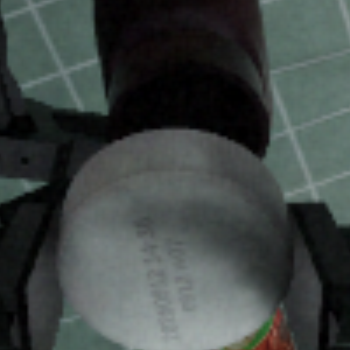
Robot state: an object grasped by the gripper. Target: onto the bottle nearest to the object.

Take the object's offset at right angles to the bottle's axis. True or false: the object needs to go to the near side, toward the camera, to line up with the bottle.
True
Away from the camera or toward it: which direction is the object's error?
Away from the camera.
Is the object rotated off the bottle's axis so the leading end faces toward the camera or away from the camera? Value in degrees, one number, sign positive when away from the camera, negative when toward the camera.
-1
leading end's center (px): (175, 222)
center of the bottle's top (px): (188, 135)
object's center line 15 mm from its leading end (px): (174, 274)
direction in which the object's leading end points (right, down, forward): [-0.03, -0.33, 0.94]
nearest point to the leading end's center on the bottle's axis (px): (193, 207)
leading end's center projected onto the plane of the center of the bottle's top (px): (172, 149)
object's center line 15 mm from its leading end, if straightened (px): (176, 273)
